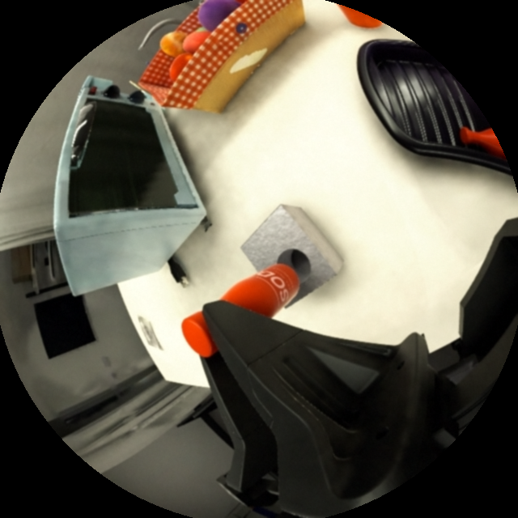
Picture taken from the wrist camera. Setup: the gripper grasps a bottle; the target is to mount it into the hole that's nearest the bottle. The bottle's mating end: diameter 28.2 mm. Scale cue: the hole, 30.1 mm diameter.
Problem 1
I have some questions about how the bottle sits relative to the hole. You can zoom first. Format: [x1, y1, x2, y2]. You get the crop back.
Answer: [160, 200, 340, 380]
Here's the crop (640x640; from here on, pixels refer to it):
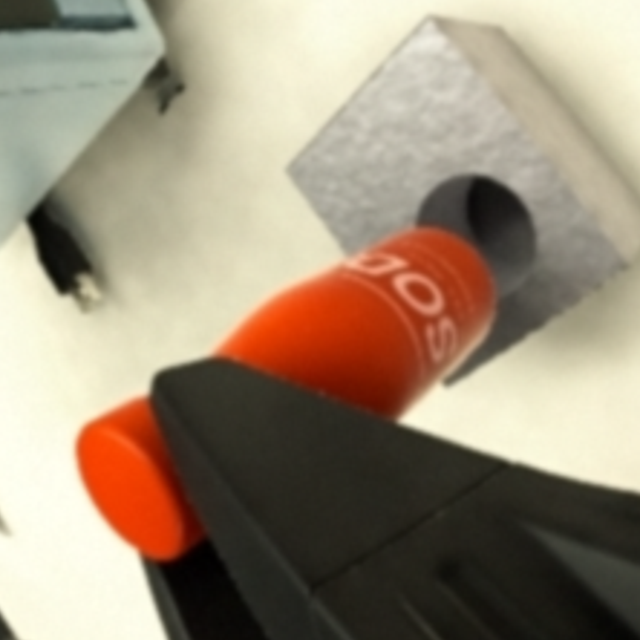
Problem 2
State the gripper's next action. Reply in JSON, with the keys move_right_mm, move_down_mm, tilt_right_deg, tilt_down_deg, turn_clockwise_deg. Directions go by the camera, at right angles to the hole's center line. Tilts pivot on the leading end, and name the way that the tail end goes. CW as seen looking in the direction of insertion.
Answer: {"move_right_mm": 0.0, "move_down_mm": -6.4, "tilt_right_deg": 0, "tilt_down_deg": 0, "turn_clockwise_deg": 0}
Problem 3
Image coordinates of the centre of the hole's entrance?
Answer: (473, 239)
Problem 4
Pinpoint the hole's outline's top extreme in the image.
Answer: (476, 174)
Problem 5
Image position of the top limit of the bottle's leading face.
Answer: (437, 227)
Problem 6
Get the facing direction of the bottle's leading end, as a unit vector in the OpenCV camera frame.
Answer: [0.53, -0.20, 0.82]
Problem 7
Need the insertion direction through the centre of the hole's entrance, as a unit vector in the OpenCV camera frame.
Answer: [0.53, -0.20, 0.83]
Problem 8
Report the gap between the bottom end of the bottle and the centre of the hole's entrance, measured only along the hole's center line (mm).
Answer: 20 mm
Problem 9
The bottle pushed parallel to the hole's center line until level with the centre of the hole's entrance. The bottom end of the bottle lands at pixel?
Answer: (472, 265)
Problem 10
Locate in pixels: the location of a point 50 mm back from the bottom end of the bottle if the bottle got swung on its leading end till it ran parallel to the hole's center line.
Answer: (288, 395)
